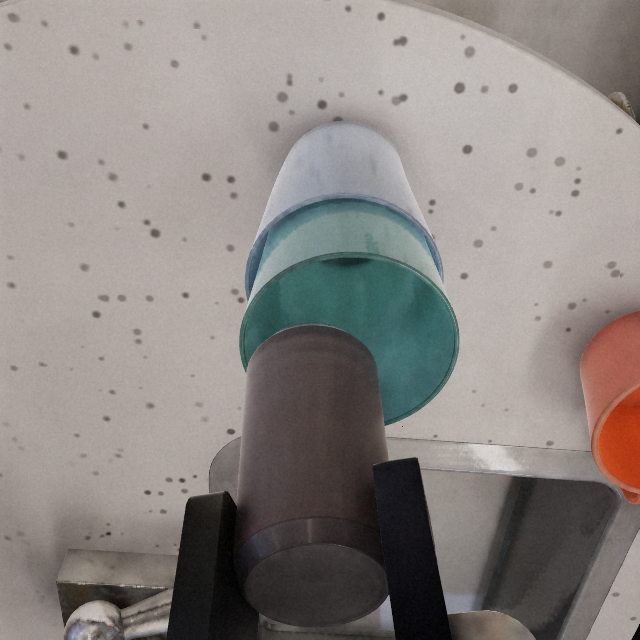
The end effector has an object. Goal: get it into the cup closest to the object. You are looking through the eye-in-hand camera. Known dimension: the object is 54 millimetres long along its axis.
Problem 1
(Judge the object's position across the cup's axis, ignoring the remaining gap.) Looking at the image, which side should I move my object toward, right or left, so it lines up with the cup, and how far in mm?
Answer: Right, 8.0 mm

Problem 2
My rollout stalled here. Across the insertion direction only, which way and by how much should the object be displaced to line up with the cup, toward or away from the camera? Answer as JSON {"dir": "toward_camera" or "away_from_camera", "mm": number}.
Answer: {"dir": "toward_camera", "mm": 1.9}

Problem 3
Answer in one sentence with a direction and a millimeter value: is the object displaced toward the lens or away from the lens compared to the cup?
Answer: It is displaced 1.9 mm away from the lens.

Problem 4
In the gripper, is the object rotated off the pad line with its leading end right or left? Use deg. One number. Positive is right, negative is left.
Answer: -1

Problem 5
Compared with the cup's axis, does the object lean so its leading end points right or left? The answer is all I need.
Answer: left

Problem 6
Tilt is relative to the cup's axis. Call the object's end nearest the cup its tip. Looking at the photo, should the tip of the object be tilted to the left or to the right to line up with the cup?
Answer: To the right.

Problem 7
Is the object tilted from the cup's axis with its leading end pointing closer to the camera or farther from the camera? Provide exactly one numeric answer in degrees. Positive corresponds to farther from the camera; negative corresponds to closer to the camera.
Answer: -4

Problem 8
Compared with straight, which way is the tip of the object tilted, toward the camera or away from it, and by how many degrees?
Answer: Toward the camera, 4°

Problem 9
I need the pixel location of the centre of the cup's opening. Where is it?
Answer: (348, 348)

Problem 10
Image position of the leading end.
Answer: (311, 365)

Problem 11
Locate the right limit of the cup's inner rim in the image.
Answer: (453, 348)

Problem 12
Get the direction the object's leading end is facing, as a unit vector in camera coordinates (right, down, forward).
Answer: [-0.02, -0.62, 0.79]

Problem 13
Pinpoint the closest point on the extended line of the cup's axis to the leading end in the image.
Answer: (349, 358)

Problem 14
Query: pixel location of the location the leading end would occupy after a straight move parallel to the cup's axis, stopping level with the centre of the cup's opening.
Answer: (312, 355)

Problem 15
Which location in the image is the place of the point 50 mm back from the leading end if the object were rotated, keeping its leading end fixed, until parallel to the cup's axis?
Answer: (305, 554)
